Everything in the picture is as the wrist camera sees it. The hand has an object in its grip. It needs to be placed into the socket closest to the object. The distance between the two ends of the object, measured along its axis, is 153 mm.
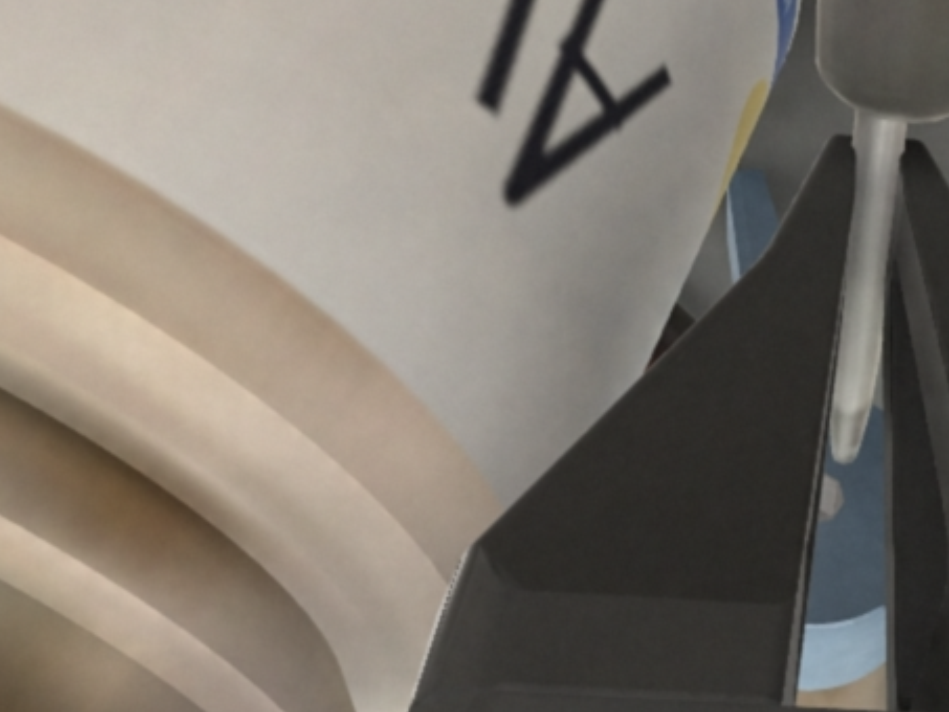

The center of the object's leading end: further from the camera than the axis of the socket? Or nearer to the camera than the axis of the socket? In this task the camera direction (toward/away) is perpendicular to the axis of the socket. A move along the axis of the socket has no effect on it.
Further

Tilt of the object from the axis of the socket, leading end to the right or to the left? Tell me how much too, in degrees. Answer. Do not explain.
Left, 1 degree

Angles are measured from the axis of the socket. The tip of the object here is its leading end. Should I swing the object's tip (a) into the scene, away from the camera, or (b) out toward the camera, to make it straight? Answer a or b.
a

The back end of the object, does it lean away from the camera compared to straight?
Yes

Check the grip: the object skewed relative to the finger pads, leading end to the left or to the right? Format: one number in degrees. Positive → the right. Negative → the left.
0
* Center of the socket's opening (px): (816, 496)
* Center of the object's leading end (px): (843, 456)
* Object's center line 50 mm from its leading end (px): (875, 186)

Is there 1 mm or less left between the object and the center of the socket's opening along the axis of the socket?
No
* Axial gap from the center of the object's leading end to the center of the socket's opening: 9.1 mm
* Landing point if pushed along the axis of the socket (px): (840, 488)
